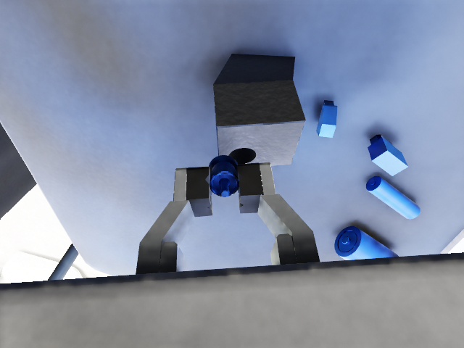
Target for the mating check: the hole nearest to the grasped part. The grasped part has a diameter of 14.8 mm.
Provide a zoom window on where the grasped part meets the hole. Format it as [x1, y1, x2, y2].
[110, 50, 280, 220]
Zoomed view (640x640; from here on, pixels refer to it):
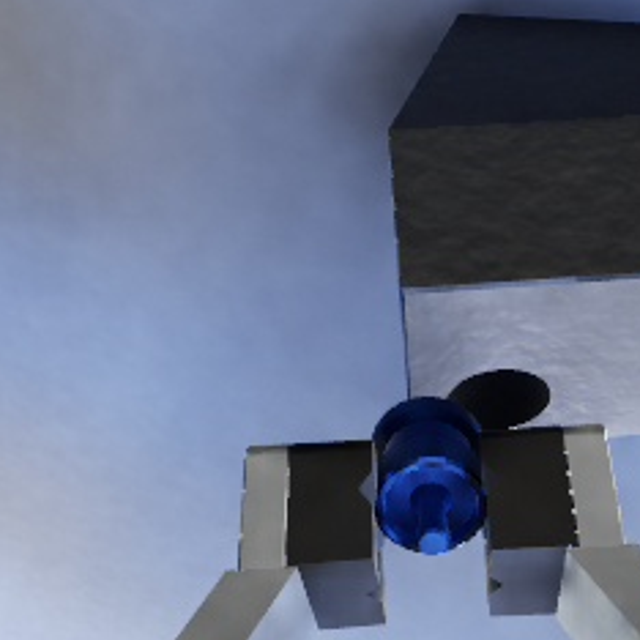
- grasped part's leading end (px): [427, 444]
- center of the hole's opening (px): [498, 401]
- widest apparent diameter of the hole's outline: 106 px
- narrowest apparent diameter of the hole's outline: 60 px
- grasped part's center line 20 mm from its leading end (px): [431, 530]
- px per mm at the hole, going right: 6.5
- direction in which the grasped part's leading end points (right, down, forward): [-0.05, -0.51, 0.86]
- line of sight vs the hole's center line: 55°
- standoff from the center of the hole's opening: 17 mm
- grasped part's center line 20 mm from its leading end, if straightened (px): [440, 583]
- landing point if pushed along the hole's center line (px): [418, 343]
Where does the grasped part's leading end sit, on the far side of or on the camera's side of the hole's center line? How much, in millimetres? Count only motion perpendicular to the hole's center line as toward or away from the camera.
camera's side, 16 mm
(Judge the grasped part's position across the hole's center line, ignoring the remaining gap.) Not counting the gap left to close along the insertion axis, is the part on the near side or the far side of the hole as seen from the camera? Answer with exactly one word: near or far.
near
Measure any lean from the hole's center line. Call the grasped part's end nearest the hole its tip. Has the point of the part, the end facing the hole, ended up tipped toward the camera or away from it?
Away from it
